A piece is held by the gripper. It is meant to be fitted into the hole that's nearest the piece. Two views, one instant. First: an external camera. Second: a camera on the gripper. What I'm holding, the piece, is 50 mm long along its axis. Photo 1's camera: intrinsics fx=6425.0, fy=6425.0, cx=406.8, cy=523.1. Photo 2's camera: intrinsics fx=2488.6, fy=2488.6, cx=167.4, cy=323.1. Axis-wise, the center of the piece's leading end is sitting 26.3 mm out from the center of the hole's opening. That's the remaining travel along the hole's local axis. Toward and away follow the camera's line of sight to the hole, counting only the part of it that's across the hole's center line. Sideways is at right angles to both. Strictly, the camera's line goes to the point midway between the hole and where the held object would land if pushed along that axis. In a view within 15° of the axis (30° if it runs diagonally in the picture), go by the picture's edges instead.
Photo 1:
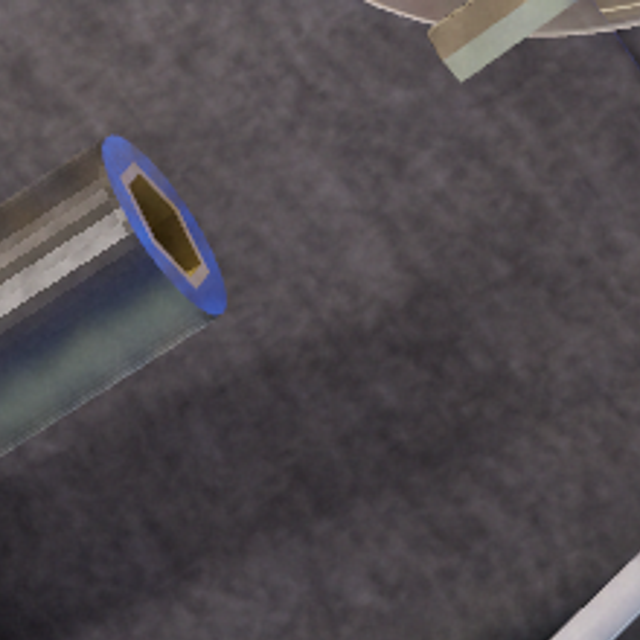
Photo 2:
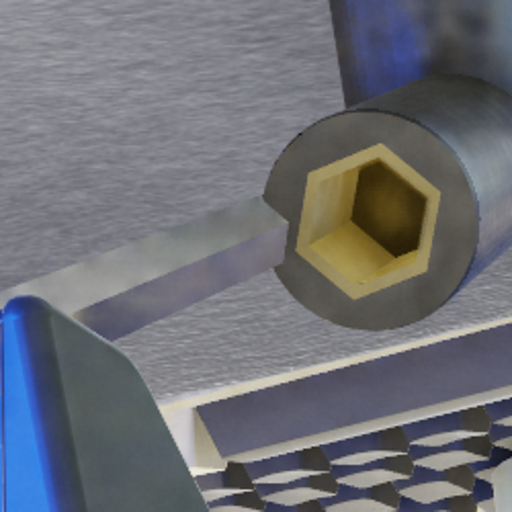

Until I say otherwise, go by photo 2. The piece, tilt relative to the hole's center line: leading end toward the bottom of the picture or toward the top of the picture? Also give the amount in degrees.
Down, 2°
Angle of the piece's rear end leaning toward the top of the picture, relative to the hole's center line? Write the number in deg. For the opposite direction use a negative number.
2
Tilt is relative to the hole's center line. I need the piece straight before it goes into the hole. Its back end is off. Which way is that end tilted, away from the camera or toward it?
Away from the camera.
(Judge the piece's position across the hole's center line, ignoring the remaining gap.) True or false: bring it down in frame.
True
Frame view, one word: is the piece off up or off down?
up
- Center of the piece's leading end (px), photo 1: (445,55)
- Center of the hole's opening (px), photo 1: (164,225)
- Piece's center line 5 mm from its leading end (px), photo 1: (495,20)
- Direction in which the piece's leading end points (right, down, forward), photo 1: [-0.80, 0.55, 0.22]
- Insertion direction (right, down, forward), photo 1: [-0.82, 0.51, 0.27]
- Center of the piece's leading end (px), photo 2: (253,235)
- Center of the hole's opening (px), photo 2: (367,222)
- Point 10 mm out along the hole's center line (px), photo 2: (336,241)
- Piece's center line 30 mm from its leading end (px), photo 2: (74,310)
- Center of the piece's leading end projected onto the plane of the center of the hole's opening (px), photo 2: (344,186)
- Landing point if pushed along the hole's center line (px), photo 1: (178,227)
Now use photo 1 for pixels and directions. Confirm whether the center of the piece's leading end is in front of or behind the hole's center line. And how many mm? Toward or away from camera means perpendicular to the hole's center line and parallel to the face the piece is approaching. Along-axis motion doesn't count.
Behind, 3.1 mm
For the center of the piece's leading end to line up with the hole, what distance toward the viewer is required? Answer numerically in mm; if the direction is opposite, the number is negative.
3.1
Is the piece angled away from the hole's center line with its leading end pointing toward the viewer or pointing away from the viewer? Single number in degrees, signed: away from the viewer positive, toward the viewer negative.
-3
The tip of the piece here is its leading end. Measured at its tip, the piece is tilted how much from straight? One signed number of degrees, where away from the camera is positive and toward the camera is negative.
-3°
